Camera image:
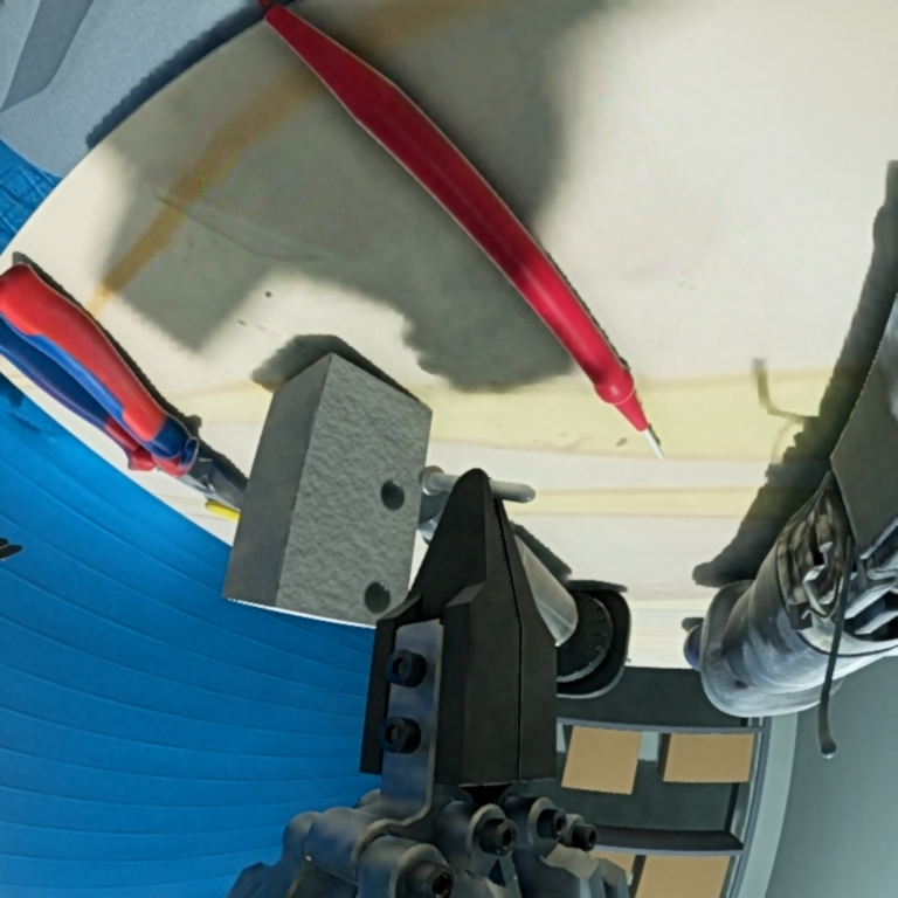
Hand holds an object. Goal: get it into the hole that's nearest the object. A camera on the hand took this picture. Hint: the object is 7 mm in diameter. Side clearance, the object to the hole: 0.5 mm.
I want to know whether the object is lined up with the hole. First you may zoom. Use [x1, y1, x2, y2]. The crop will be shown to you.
[320, 380, 540, 600]
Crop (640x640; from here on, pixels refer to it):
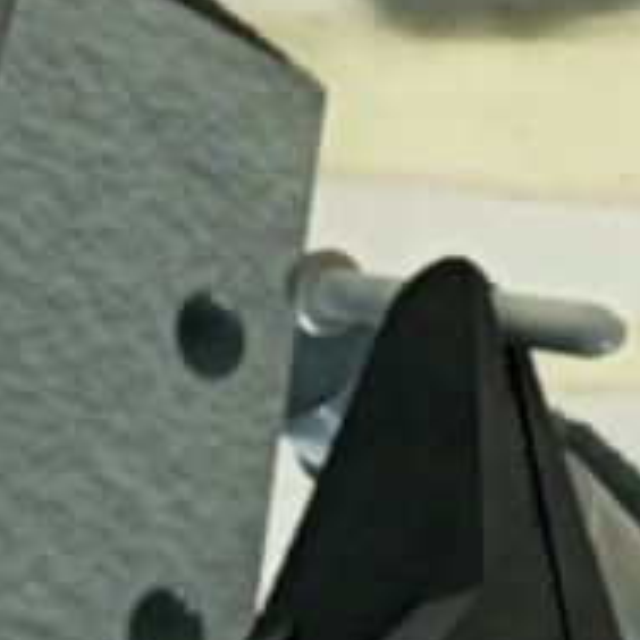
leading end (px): [310, 289]
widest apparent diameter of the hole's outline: 90 px
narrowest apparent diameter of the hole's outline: 68 px
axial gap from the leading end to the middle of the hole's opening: 15.3 mm
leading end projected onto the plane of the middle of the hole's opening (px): [192, 316]
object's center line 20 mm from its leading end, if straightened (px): [504, 242]
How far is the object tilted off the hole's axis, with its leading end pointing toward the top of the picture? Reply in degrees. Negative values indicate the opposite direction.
13.5
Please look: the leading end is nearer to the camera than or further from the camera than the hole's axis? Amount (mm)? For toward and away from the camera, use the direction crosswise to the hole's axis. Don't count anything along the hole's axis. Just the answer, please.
1.7 mm nearer
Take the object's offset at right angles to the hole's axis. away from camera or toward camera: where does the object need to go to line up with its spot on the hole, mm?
away from camera, 1.7 mm
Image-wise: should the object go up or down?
Down
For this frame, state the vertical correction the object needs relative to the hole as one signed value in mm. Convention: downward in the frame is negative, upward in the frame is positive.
-2.0 mm
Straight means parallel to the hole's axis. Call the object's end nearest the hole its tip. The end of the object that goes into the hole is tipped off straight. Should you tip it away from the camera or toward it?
toward
